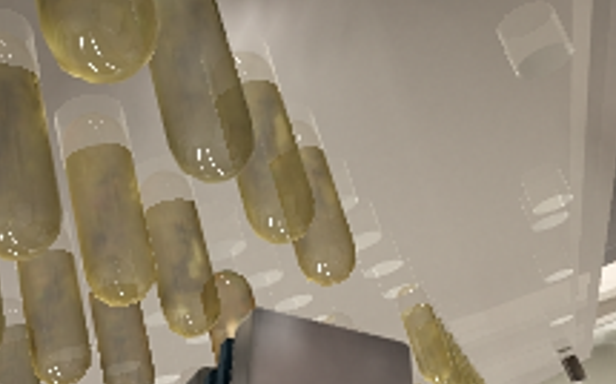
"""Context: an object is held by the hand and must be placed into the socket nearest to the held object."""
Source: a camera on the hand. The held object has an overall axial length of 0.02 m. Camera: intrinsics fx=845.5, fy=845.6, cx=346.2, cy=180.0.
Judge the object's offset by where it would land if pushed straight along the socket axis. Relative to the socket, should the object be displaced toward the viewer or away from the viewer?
Away from the viewer
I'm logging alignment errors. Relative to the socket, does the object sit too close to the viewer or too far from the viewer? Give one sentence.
It sits too close to the viewer.
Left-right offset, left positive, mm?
0.7 mm
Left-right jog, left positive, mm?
-0.7 mm
